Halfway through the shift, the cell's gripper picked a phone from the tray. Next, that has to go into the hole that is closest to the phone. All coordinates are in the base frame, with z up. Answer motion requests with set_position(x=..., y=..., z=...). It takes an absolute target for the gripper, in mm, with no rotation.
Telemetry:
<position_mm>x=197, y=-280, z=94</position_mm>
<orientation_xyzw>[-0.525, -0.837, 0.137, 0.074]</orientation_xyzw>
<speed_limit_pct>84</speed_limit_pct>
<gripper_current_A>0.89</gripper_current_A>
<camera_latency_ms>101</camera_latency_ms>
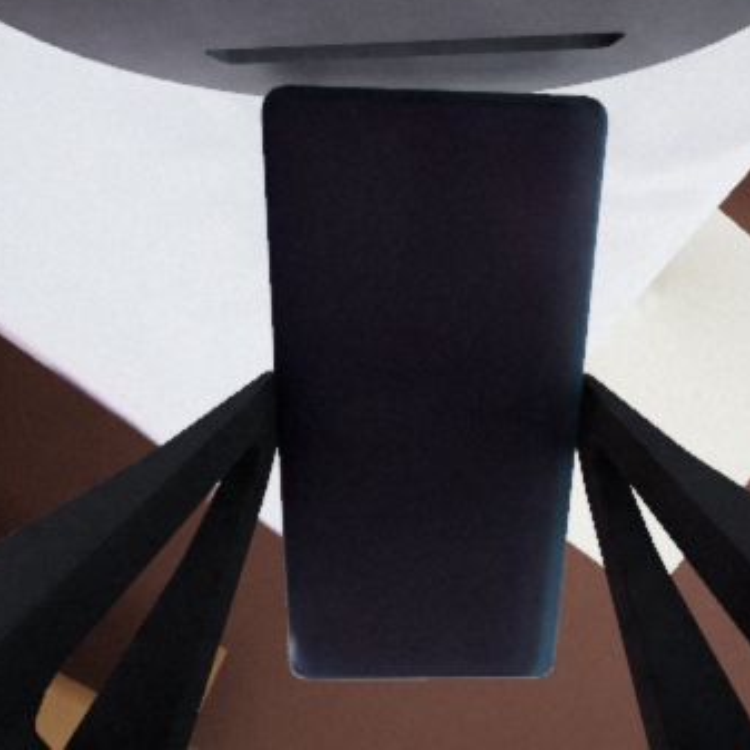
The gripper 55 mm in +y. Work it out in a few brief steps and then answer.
Now at x=197, y=-280, z=94
Move by x=0, y=55, z=0
x: 197 + 0 = 197
y: -280 + 55 = -225
z: 94 + 0 = 94
So: set_position(x=197, y=-225, z=94)
